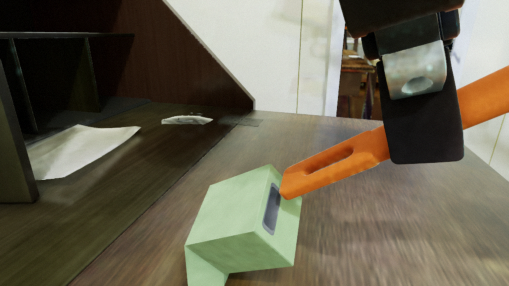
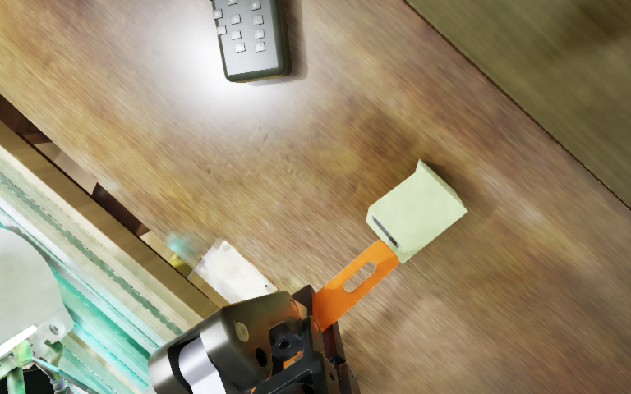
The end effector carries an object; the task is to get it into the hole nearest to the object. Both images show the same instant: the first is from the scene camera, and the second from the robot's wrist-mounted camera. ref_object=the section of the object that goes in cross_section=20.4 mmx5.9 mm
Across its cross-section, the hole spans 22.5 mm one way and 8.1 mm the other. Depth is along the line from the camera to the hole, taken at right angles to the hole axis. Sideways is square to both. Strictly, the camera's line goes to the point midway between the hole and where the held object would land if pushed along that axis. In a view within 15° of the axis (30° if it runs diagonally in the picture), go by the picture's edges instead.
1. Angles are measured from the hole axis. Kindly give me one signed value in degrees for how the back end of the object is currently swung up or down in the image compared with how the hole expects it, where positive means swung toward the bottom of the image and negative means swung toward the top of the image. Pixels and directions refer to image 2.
+3.5°
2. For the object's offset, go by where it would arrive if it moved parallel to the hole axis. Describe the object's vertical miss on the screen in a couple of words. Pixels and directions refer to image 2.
Too far down
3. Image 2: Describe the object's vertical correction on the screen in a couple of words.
Move it up
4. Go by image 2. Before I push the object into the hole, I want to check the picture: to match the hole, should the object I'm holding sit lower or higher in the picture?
higher
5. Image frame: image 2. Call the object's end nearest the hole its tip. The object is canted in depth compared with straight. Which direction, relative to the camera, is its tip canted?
Away from the camera
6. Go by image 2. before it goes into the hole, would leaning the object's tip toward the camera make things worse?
no
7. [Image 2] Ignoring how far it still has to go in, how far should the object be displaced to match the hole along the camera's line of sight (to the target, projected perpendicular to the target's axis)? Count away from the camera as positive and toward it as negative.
+2.6 mm
